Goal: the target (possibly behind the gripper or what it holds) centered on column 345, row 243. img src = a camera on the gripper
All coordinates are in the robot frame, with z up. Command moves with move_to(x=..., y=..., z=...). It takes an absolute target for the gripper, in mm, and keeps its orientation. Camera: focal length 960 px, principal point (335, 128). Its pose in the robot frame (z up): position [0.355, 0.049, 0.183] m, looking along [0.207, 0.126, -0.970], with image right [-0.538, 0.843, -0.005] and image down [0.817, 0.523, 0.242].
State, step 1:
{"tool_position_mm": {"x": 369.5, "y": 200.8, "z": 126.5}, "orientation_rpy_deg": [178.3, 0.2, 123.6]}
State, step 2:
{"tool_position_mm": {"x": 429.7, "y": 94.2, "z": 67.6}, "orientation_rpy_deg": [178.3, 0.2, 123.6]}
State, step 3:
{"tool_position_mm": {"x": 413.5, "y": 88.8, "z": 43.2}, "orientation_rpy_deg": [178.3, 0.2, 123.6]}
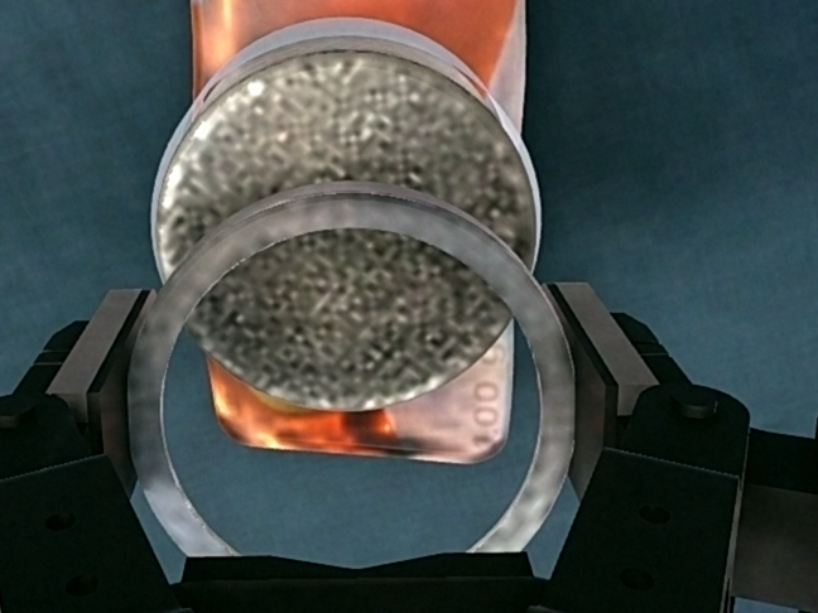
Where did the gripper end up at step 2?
{"x": 429.7, "y": 94.2, "z": 67.6}

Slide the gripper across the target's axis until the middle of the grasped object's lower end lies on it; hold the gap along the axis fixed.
move_to(x=396.3, y=76.9, z=43.2)

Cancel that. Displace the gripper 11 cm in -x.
move_to(x=303.5, y=88.8, z=43.2)
